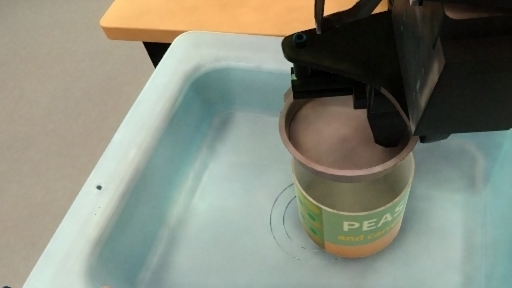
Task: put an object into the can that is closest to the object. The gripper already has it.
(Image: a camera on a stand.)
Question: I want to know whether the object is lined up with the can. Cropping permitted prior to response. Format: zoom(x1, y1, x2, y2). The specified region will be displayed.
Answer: zoom(220, 0, 450, 230)
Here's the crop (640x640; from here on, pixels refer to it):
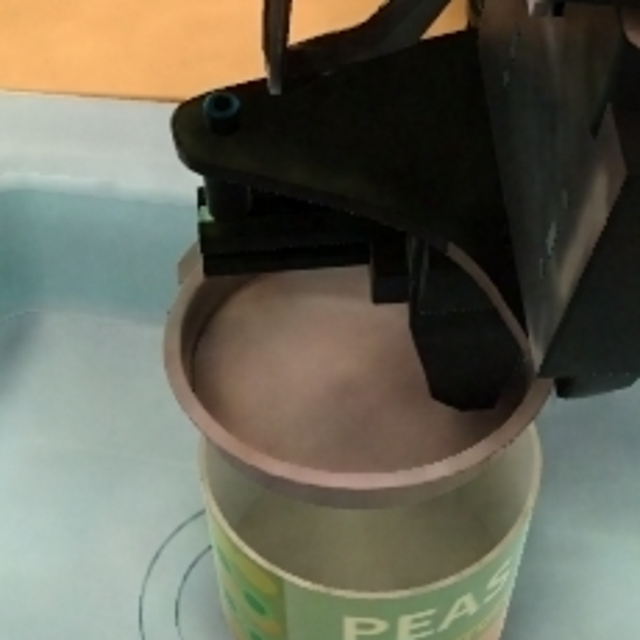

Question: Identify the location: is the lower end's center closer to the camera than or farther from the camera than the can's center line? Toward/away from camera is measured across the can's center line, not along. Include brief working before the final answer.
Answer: Lower end at (352,373), can at (364,447)
Gap along the axis ≈ 17.5 mm
Pushed straight in, it lands at (351,429)
Its miss has a component of 17.9 px farther from the camera
Scale that way ≈ 4.34 px/mm
Offset = 17.9 / 4.34 = 4.1 mm
So: Farther

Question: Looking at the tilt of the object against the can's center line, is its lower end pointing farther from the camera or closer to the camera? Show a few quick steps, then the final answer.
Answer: Lower end at (352,373)
10 mm back along its center line: (354,335)
If it were straight, that would be at (353,338)
The difference has a component of 3.2 px farther from the camera
At about 4.48 px/mm, that's 3.2 / 4.48 = 0.7 mm
Its upper end leans asin(0.7 / 10) = 4° that way, so its lower end points closer to the camera
So: Closer
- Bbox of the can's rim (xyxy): [205, 324, 534, 591]
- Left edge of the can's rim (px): (204,442)
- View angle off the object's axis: 42 degrees
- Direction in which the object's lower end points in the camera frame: [0.14, 0.65, 0.75]
